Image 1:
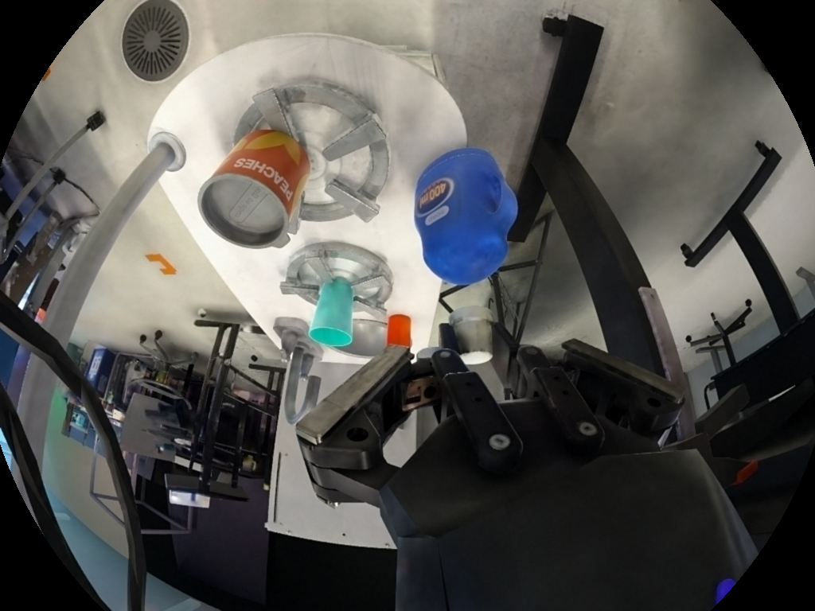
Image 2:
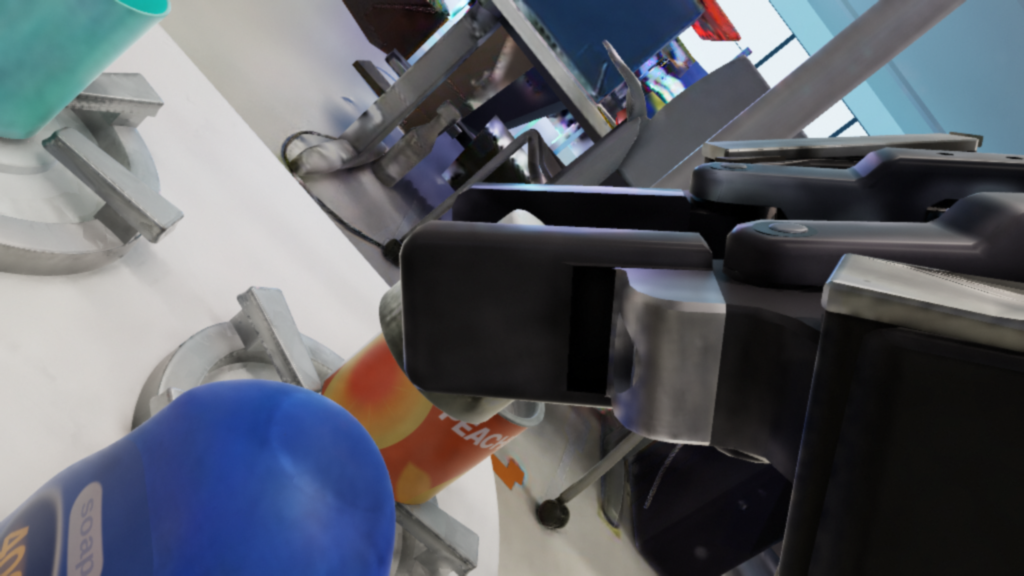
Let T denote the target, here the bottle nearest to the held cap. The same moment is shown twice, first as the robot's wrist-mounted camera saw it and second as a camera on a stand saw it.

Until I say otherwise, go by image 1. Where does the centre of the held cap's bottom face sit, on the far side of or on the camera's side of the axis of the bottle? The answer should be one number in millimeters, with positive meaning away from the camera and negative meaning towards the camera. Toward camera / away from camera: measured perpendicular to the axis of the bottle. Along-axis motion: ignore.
5.3
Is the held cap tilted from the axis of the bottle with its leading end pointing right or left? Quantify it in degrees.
left, 0.7°
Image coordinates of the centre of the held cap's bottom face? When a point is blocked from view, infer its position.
[470, 316]
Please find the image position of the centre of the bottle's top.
[471, 277]
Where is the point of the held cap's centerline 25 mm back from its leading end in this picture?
[474, 358]
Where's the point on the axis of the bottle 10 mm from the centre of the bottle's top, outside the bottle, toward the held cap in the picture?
[473, 291]
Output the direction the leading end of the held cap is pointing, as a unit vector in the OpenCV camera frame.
[0.01, -0.86, 0.51]
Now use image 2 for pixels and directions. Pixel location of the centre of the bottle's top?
[357, 463]
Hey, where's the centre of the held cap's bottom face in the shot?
[437, 355]
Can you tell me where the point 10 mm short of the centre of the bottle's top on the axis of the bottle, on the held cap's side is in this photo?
[400, 431]
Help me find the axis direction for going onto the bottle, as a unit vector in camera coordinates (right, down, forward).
[-0.75, 0.59, 0.28]
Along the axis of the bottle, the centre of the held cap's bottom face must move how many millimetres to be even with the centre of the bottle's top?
23.2 mm
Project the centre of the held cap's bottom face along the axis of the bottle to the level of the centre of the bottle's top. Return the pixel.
[336, 434]
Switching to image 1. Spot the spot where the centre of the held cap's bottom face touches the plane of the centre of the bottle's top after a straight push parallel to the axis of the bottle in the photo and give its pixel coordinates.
[467, 282]
